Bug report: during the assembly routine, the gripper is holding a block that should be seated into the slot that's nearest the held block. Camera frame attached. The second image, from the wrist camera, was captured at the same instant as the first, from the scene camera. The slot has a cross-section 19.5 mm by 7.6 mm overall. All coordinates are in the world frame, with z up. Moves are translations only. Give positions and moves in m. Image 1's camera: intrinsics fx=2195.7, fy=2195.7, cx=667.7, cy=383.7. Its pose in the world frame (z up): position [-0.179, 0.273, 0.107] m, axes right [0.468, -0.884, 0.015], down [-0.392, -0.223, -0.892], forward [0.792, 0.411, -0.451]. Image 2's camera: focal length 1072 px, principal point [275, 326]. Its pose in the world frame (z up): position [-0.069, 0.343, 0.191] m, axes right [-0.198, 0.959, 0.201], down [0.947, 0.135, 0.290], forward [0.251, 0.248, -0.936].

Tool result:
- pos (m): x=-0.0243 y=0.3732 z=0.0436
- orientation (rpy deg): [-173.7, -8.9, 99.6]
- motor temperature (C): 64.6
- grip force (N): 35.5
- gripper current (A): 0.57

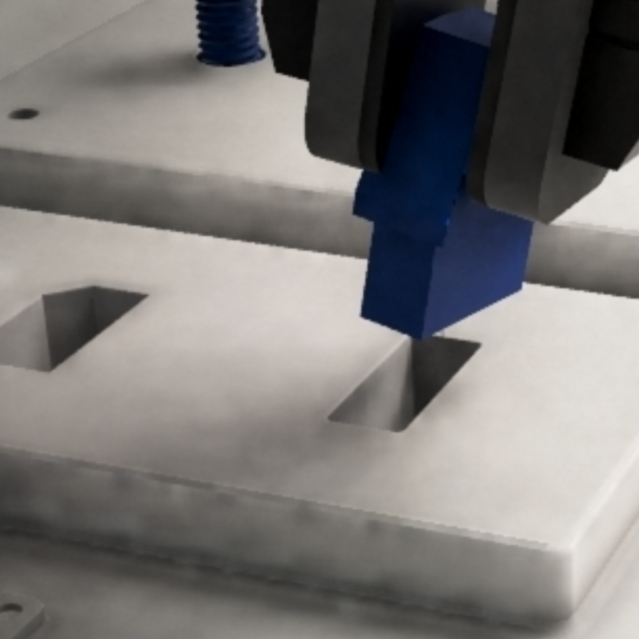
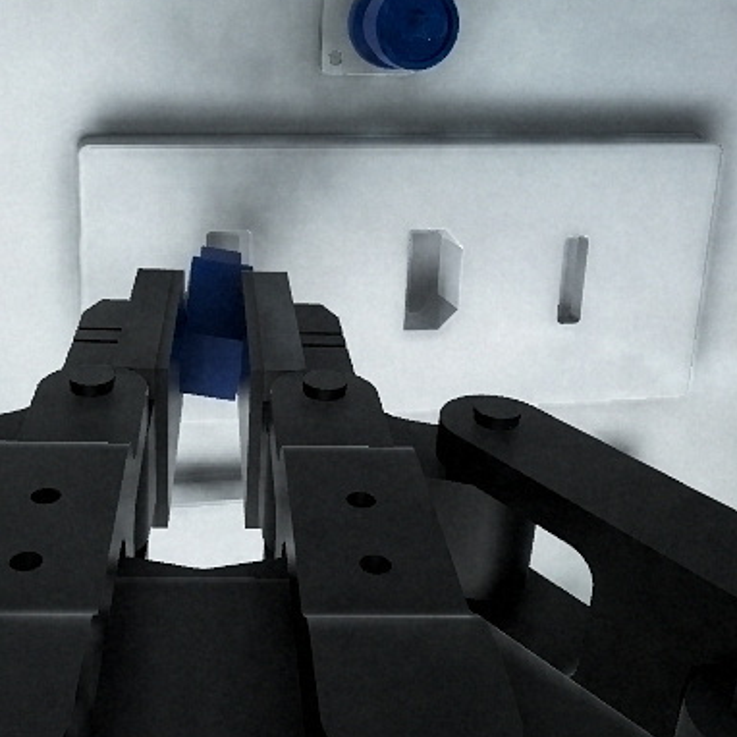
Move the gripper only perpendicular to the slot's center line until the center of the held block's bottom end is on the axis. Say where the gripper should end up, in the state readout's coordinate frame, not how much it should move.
x=-0.0249 y=0.3772 z=0.0436
